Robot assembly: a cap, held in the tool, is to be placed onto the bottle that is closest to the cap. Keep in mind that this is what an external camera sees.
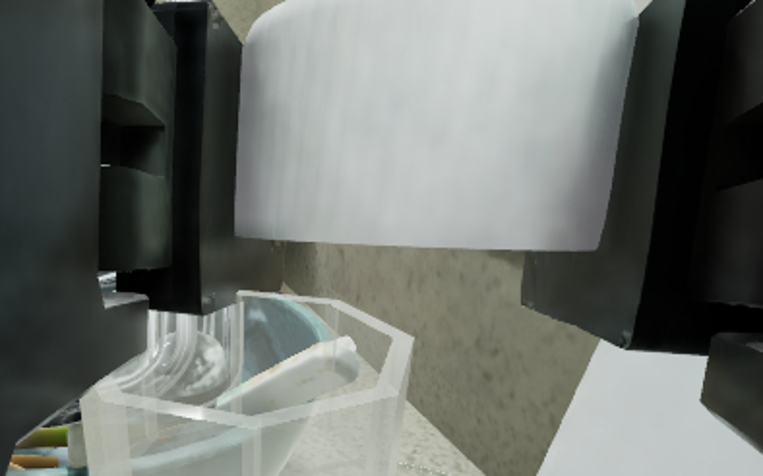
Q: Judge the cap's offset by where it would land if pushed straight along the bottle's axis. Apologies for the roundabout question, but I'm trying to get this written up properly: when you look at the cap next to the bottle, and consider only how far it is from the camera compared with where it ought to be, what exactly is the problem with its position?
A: It's too far from the camera

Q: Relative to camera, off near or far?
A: Far

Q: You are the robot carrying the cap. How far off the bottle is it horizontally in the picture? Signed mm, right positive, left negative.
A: +12 mm

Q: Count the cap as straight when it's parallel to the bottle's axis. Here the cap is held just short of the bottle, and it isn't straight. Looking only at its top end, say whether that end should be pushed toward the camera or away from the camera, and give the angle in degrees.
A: Toward the camera, 12°

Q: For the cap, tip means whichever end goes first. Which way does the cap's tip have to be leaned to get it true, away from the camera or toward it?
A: Away
